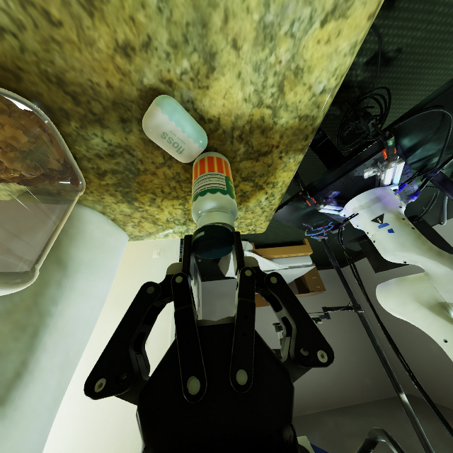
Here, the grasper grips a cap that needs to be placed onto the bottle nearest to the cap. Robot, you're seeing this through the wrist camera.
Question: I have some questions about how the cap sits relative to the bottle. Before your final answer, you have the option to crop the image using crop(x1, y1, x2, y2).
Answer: crop(180, 190, 280, 290)
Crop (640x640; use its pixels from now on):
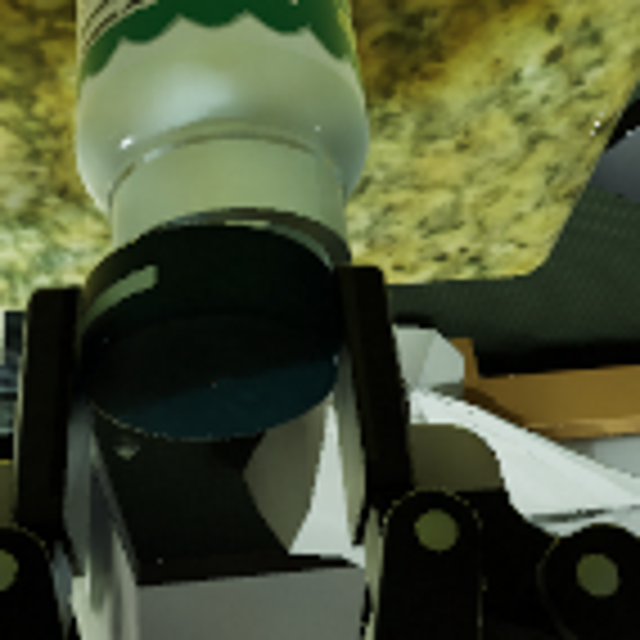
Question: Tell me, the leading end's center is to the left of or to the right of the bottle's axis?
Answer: Left
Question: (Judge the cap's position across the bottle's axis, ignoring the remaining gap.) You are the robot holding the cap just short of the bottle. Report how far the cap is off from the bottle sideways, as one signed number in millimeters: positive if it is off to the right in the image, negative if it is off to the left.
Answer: -4.1 mm
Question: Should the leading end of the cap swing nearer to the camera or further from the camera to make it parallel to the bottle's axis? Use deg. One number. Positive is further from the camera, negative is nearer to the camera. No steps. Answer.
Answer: -5.8
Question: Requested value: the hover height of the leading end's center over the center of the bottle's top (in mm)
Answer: 3.2
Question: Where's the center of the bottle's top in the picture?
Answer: (233, 276)
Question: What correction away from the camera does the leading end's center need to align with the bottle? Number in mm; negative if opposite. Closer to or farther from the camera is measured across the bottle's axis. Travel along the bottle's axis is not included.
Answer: -2.2
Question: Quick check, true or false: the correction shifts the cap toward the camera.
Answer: True
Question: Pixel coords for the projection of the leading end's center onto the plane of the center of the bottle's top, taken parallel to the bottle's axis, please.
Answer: (208, 285)
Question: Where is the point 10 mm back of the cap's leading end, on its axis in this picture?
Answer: (212, 356)
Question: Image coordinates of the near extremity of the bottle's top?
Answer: (229, 208)
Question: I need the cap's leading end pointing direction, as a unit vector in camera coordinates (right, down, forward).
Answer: [-0.09, -0.78, 0.62]
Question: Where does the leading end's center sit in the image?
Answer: (209, 302)
